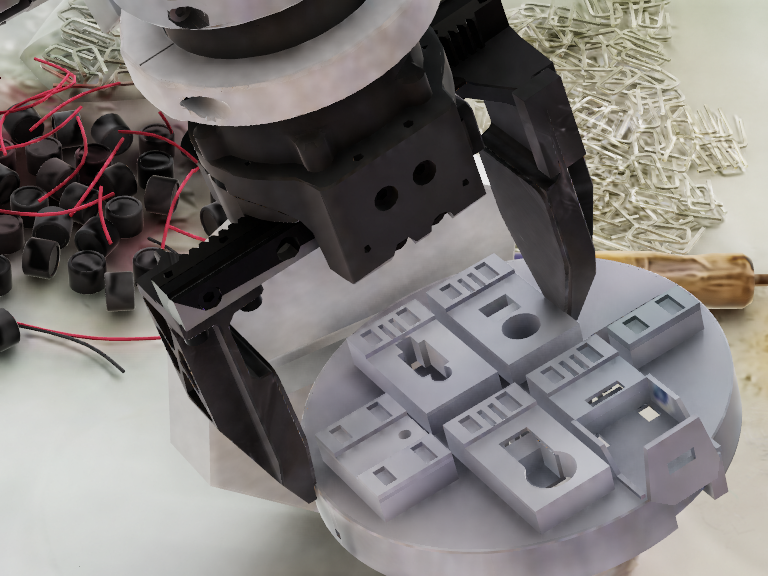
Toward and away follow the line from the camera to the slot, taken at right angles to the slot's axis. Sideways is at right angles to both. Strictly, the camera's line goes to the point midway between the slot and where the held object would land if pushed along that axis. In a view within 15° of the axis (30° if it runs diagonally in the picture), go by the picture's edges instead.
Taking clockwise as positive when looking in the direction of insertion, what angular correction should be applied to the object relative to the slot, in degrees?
11°
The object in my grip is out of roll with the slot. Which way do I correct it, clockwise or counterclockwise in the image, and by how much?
Clockwise, by 11°.
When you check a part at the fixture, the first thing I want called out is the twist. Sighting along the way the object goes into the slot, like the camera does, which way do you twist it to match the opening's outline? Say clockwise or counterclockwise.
clockwise
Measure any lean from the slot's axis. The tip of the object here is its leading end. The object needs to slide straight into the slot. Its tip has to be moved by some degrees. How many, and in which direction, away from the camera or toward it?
10 degrees, toward the camera.
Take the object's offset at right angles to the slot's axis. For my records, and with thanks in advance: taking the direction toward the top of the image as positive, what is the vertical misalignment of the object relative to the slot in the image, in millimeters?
+11 mm
